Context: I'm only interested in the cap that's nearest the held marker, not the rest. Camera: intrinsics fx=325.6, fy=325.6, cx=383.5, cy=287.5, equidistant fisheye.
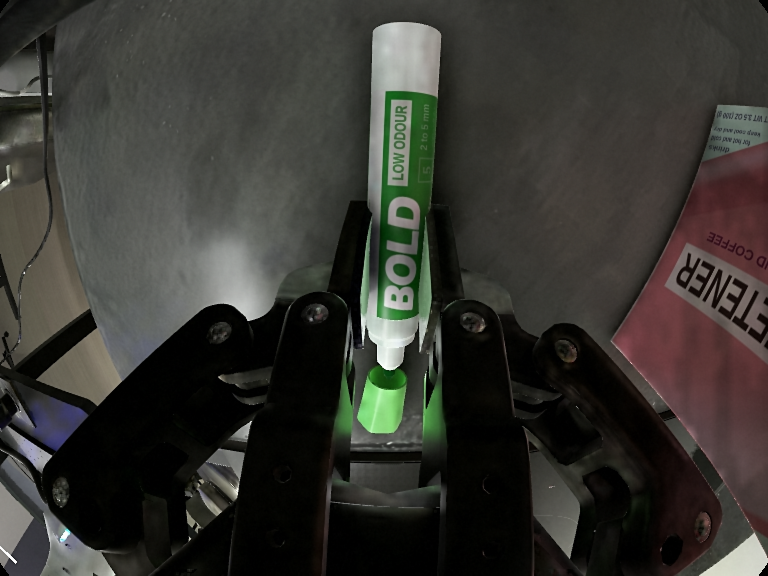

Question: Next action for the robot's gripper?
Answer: Swing the held marker's rear end 6° right, pivoting on its leading end. Shift the held marker 3.4 mm farther from the camera. Then slide it straight in.

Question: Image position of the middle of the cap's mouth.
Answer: [387, 376]

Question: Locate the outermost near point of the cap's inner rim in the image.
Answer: [385, 388]

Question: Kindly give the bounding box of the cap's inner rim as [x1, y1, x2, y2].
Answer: [369, 365, 405, 388]

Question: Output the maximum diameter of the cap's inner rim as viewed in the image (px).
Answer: 36

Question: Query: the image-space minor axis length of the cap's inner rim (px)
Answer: 23

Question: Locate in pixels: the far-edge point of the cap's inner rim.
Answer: [389, 366]

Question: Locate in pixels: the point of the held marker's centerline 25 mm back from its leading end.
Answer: [392, 319]

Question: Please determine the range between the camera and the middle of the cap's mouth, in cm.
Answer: 12.4 cm

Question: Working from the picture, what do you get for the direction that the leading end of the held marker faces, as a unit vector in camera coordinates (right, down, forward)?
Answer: [-0.04, 0.91, 0.42]

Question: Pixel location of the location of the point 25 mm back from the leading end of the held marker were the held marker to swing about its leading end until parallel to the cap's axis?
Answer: [400, 320]

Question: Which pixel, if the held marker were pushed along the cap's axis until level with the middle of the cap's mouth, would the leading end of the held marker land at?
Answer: [387, 382]

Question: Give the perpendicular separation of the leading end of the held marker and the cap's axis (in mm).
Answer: 3.5
